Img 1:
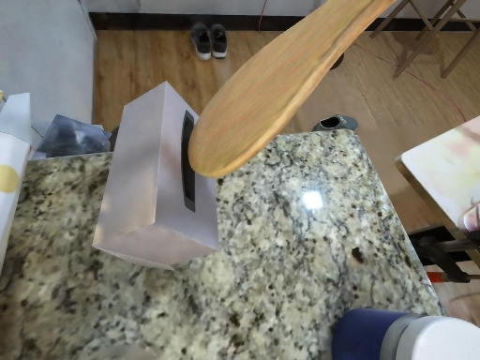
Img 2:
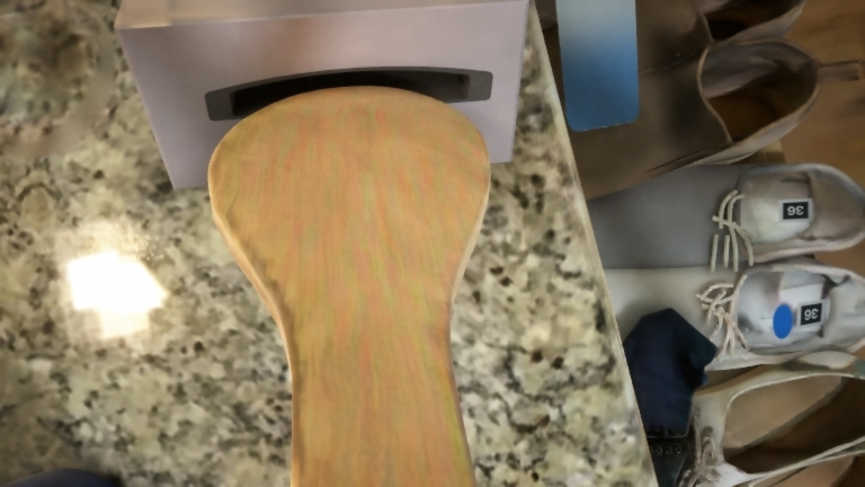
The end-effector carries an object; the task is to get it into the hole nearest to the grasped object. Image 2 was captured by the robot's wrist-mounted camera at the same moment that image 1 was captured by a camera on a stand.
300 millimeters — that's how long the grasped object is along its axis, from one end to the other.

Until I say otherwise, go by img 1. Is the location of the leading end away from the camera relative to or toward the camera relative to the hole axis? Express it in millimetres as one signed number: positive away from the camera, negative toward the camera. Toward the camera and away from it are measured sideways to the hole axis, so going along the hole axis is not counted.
-1.6
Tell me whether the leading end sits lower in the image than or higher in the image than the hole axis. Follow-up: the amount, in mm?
lower, 1.0 mm
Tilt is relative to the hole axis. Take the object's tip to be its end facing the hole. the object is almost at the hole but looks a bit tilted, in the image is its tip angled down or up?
its tip is angled down.
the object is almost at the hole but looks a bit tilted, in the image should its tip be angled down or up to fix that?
its tip should be angled up.
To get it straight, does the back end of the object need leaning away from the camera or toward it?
Away from the camera
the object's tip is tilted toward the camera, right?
no
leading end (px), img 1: (190, 153)
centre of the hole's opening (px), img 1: (188, 153)
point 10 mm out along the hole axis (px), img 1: (201, 147)
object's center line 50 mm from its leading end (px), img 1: (250, 103)
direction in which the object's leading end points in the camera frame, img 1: [-0.72, 0.46, 0.53]
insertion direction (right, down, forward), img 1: [-0.88, 0.34, 0.33]
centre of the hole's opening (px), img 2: (350, 89)
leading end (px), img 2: (343, 93)
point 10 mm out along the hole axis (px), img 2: (352, 113)
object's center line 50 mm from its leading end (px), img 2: (349, 177)
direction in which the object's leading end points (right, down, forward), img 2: [-0.13, -0.52, 0.84]
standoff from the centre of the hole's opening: 2.1 mm
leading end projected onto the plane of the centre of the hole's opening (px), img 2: (343, 89)
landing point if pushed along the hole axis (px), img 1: (187, 155)
